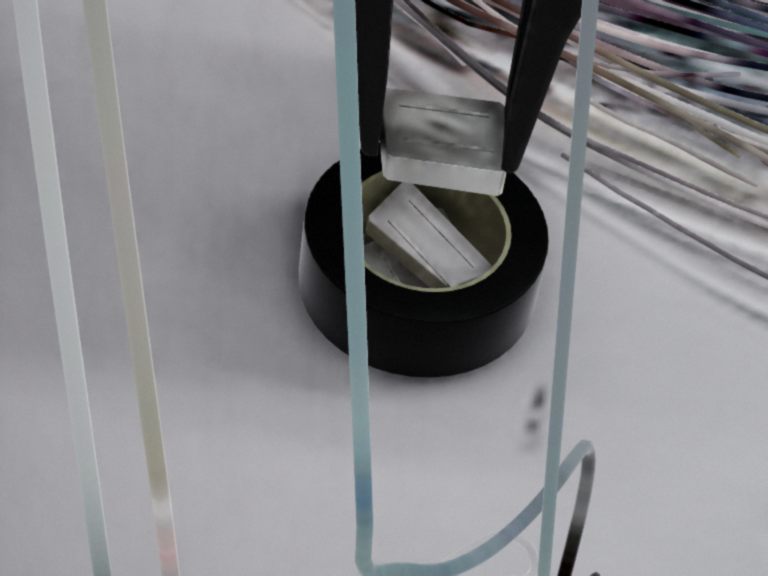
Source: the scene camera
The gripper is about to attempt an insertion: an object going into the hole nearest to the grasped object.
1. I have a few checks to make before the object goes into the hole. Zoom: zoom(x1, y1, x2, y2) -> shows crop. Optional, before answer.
zoom(270, 60, 640, 430)
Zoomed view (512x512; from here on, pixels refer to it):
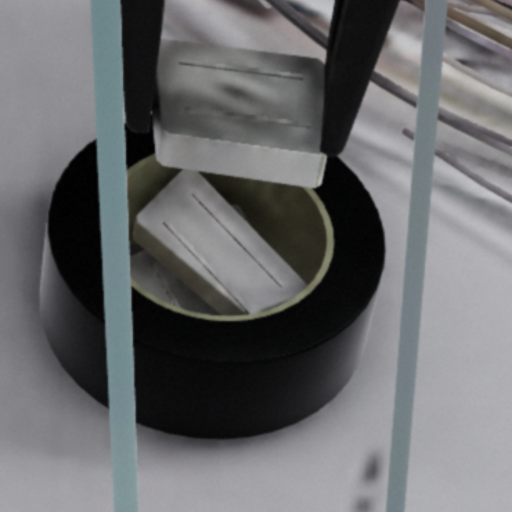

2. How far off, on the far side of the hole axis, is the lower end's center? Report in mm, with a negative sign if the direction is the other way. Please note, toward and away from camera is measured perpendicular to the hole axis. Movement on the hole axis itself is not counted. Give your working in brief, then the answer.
Lower end at [233, 130], hole at [217, 229]
Gap along the axis ≈ 29.7 mm
Pushed straight in, it lands at [212, 252]
Its miss has a component of 23.4 px nearer to the camera
Scale that way ≈ 4.47 px/mm
Offset = 23.4 / 4.47 = 5.2 mm
Answer: -5.2

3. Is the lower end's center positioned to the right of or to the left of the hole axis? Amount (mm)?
0.2 mm left
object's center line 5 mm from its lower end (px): [236, 109]
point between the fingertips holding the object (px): [233, 137]
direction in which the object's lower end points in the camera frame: [-0.09, 0.61, 0.79]
